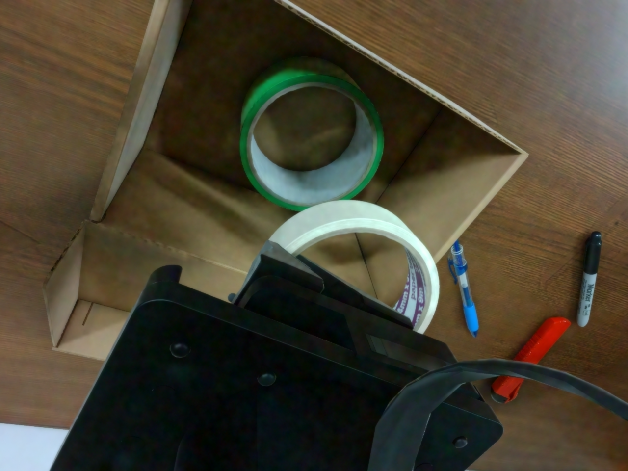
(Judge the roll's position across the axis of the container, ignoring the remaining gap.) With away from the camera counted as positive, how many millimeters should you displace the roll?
-43.6 mm

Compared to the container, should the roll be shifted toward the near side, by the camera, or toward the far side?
Toward the near side, 43.6 mm.

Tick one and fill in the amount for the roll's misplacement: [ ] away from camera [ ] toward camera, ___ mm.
Away from camera, 43.6 mm

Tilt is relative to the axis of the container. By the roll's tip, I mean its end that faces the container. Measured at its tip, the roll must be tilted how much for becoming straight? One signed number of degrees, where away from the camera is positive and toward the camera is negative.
-9°

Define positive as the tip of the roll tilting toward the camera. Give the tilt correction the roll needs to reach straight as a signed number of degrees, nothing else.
9

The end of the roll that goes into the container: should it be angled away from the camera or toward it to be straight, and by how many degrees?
Toward the camera, 9°

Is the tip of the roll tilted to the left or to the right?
The tip is tilted to the left.
